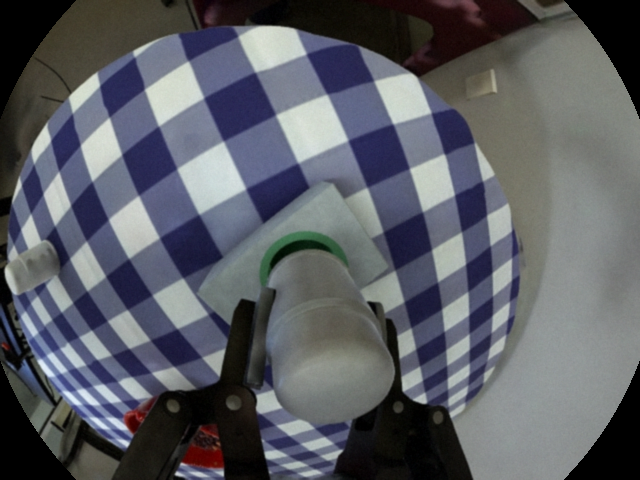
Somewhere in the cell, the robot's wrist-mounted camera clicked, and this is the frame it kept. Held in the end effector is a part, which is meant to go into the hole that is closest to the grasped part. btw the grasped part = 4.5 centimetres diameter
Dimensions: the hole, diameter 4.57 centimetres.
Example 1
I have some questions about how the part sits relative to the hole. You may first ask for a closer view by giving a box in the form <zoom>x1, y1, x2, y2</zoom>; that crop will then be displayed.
<zoom>90, 100, 430, 440</zoom>
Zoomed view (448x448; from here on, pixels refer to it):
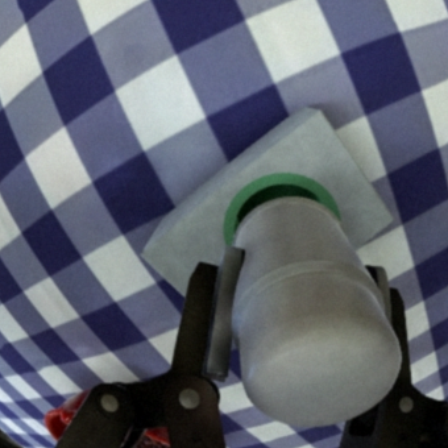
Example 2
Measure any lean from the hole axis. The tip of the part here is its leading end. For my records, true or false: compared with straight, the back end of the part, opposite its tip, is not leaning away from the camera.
True
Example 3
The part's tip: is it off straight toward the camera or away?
Away, by 5°.
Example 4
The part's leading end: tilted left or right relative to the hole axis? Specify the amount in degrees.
0 degrees
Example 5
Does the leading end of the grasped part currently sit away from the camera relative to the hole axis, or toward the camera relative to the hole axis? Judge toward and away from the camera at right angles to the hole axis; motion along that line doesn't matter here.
toward
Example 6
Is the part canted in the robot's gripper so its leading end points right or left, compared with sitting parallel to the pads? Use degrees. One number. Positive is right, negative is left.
0
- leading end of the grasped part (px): [290, 253]
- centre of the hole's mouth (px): [283, 230]
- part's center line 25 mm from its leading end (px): [298, 285]
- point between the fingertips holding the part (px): [300, 264]
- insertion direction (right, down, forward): [-0.17, -0.28, 0.95]
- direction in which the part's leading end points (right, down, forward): [-0.14, -0.19, 0.97]
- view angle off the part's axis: 25 degrees
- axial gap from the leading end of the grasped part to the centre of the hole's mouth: 28 mm
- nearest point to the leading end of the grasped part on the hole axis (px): [290, 260]
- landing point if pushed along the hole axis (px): [282, 224]
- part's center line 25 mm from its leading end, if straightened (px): [300, 290]
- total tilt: 5 degrees
